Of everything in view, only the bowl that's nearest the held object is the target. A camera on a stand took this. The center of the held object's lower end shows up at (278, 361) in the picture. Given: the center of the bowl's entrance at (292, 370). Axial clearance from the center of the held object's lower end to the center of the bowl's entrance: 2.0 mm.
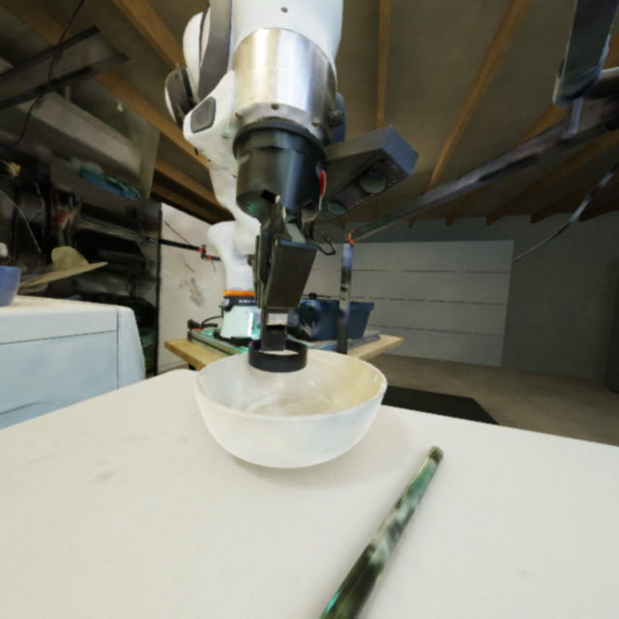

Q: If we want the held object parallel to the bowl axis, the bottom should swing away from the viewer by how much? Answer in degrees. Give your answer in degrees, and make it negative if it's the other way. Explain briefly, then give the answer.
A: If it were straight, the held object would be seen about 73° from end-on
It's seen about 70° from end-on
Its top leans 73 - 70 = 3° toward the viewer, so its bottom points away from the viewer
Final answer: -3
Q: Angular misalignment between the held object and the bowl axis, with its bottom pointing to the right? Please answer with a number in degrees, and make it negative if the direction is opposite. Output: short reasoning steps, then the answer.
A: Bottom at (278, 361)
10 mm back along its center line: (279, 350)
If it were straight, that would be at (278, 350)
The difference has a component of 0.6 px to the right
At about 1.18 px/mm, that's 0.6 / 1.18 = 0.5 mm
Its top leans asin(0.5 / 10) = 3° that way, so its bottom points to the left
Final answer: -3
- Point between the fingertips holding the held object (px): (272, 350)
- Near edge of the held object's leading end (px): (276, 373)
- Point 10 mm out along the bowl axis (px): (292, 357)
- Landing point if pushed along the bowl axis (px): (277, 363)
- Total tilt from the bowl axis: 4°
